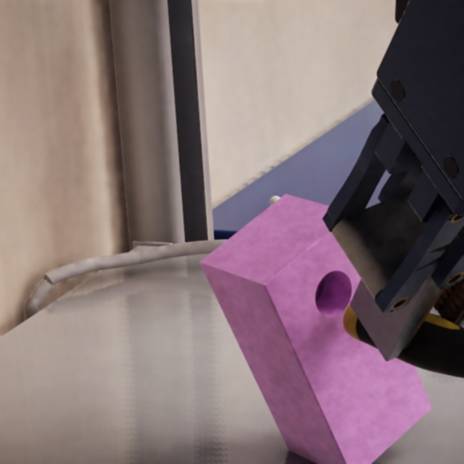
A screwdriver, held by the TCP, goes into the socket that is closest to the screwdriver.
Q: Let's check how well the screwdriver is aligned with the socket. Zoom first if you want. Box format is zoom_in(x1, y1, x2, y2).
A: zoom_in(274, 220, 464, 410)
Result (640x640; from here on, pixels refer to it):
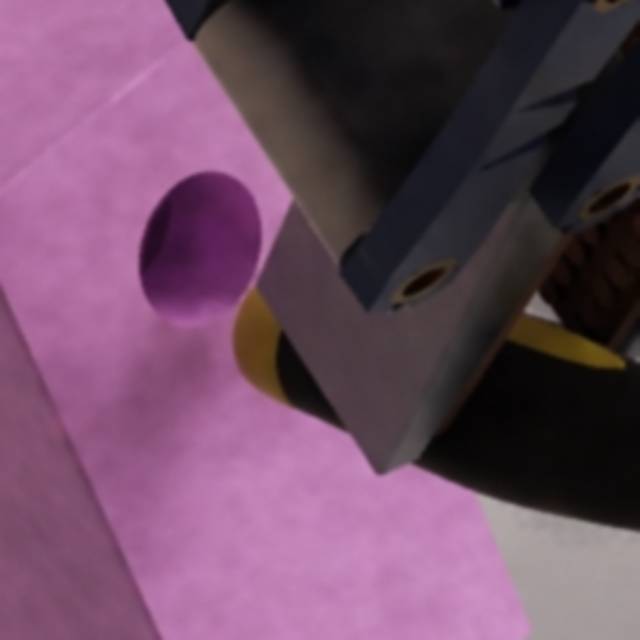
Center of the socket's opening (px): [200, 249]
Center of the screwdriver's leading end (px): [265, 324]
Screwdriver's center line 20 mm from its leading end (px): [407, 372]
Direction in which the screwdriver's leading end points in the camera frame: [-0.60, -0.18, 0.78]
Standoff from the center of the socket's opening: 5.9 mm
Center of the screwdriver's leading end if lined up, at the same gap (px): [240, 262]
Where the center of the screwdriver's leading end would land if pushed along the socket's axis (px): [226, 310]

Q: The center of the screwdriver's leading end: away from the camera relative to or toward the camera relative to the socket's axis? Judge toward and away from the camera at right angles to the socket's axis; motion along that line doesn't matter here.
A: Away
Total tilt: 1 degree
